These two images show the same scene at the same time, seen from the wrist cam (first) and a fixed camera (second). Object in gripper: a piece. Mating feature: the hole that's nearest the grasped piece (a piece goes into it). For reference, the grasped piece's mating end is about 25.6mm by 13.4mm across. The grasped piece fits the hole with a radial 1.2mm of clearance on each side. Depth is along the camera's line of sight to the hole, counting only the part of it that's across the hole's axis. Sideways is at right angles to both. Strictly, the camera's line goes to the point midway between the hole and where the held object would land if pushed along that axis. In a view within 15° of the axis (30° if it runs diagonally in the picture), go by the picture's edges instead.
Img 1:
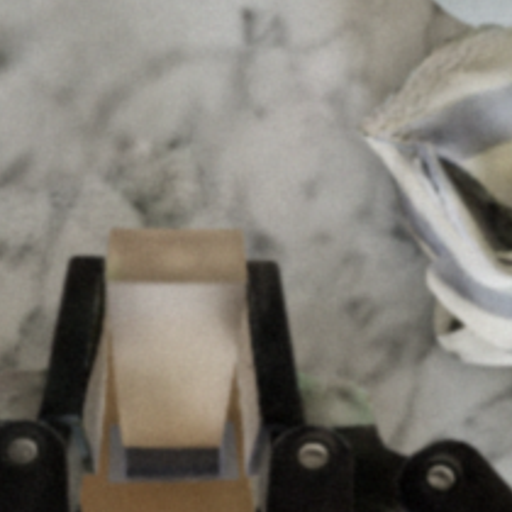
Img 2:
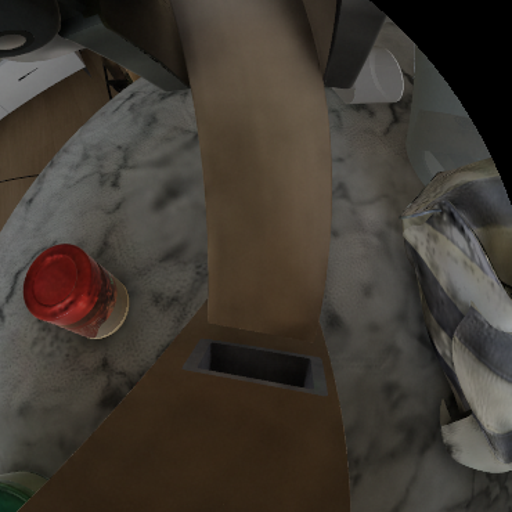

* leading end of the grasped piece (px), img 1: (171, 426)
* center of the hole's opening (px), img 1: (172, 452)
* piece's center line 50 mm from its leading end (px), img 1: (174, 329)
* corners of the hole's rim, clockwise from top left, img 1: (121, 430), (221, 427), (226, 474), (120, 477)
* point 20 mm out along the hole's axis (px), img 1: (172, 414)
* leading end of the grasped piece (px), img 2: (263, 320)
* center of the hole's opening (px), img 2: (258, 363)
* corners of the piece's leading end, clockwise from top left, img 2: (219, 301), (312, 317), (314, 344), (206, 324)
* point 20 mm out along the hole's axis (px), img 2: (266, 281)
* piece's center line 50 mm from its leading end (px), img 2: (259, 96)
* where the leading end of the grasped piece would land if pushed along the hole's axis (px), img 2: (258, 358)
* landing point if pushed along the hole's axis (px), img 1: (172, 444)
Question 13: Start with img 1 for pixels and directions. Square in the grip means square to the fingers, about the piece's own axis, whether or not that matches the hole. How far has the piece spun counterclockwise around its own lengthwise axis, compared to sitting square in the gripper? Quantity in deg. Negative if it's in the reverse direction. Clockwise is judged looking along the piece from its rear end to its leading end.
1
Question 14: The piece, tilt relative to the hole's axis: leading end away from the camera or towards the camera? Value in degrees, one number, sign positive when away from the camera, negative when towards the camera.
8
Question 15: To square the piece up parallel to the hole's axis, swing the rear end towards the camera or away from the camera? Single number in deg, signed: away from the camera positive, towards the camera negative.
8
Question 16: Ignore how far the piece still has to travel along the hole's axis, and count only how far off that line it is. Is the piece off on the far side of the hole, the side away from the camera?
Yes
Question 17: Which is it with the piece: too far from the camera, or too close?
Too far from the camera, 3 mm.
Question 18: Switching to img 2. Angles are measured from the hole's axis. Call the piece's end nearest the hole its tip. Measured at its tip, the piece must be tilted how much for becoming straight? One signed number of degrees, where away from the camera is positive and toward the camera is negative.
-8°
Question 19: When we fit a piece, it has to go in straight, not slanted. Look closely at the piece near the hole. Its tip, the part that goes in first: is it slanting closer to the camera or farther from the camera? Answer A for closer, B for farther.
B
